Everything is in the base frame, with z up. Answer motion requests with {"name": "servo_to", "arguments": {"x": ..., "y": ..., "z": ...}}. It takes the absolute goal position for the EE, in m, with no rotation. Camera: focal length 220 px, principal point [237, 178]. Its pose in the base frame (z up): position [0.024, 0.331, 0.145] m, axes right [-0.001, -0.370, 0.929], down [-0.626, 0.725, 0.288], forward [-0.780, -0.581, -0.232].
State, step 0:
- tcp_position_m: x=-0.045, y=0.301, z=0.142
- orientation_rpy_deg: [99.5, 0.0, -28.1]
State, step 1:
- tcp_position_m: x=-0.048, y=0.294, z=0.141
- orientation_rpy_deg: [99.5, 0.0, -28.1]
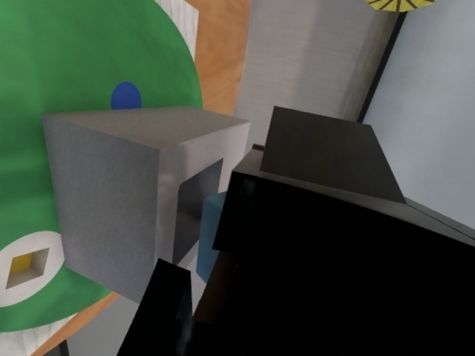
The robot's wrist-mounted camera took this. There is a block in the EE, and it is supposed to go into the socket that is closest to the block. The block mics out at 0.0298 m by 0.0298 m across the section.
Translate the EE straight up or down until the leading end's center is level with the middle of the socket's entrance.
{"name": "servo_to", "arguments": {"x": -0.048, "y": 0.294, "z": 0.129}}
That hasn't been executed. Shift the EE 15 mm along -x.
{"name": "servo_to", "arguments": {"x": -0.063, "y": 0.294, "z": 0.141}}
